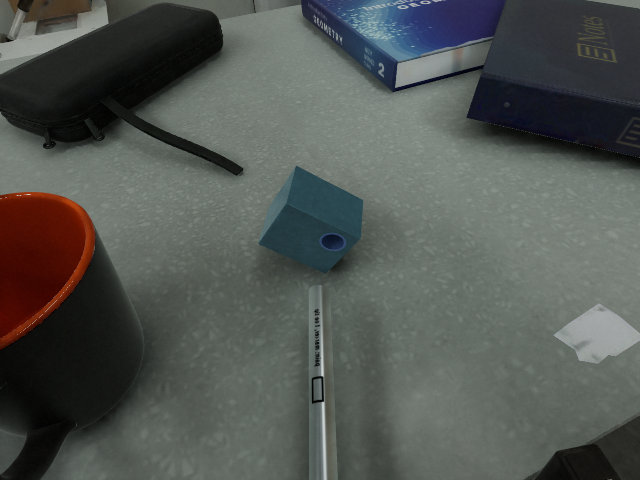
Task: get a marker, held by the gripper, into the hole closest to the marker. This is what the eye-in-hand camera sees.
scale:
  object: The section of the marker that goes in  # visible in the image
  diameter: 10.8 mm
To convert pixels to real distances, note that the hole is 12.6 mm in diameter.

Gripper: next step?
Swing the marker's tail end 8 deg left, pivoting on its leading end. Shift the marker 4 mm right. Then push it straight in.
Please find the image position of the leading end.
(319, 289)
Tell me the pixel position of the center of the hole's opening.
(332, 242)
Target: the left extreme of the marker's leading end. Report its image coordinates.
(308, 289)
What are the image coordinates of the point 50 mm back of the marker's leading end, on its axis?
(321, 386)
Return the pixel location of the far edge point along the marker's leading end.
(318, 295)
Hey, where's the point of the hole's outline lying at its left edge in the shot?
(321, 240)
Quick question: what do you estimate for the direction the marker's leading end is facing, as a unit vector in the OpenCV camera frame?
[-0.02, -0.75, 0.67]
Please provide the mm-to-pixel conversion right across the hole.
1.8
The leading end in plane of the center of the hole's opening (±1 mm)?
no
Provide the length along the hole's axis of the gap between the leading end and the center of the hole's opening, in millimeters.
33 mm
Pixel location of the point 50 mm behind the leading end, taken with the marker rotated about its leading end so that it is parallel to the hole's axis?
(305, 384)
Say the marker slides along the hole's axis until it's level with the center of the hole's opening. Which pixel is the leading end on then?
(326, 241)
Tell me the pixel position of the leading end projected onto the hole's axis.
(326, 290)
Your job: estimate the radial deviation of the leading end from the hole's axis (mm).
4 mm
